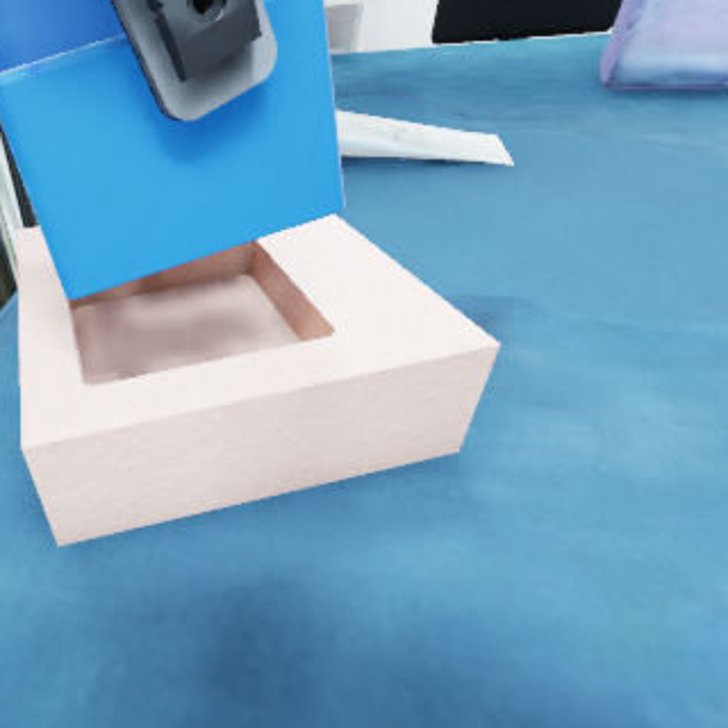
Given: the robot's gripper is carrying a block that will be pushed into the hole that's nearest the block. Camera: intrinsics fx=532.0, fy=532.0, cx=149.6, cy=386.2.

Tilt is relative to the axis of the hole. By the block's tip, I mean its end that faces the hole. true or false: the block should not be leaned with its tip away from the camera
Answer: false
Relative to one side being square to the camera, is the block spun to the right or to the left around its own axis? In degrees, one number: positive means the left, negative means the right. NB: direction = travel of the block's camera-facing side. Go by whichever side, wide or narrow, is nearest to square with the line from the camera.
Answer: -10
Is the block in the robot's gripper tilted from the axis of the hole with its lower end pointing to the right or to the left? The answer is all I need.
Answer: Right
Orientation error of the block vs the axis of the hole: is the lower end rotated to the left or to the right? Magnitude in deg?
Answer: Right, 10°
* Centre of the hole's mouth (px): (181, 296)
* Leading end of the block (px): (177, 230)
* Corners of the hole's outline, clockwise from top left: (61, 267), (249, 232), (339, 334), (81, 388)
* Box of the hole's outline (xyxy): [61, 232, 339, 388]
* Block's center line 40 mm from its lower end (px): (134, 62)
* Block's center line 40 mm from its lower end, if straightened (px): (164, 57)
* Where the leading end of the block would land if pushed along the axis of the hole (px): (182, 296)
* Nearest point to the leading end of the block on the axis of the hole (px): (176, 231)
